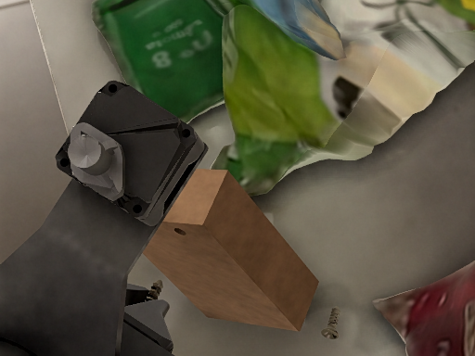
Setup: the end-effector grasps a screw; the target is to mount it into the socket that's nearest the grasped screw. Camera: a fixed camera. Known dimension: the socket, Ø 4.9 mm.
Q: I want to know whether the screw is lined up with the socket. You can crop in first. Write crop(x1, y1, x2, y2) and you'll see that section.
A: crop(100, 210, 210, 320)
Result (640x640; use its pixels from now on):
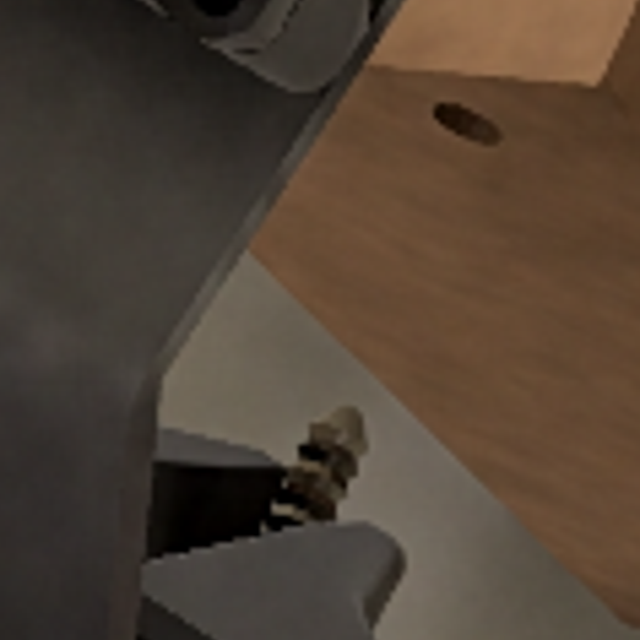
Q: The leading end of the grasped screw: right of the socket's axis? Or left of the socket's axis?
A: right
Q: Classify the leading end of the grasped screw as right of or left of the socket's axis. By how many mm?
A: right, 1.0 mm
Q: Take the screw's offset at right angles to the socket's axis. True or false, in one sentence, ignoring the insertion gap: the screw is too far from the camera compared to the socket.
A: False, it is not too far from the camera.
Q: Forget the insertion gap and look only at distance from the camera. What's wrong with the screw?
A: Too close to the camera.
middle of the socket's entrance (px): (467, 124)
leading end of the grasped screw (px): (351, 410)
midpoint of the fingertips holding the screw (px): (286, 581)
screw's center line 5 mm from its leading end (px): (318, 480)
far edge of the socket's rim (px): (461, 137)
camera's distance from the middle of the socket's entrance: 39.4 cm
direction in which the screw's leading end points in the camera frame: [0.38, -0.84, 0.39]
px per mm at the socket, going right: 15.4
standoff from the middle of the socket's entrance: 22.4 mm
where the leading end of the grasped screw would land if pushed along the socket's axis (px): (491, 110)
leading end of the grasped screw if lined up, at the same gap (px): (328, 421)
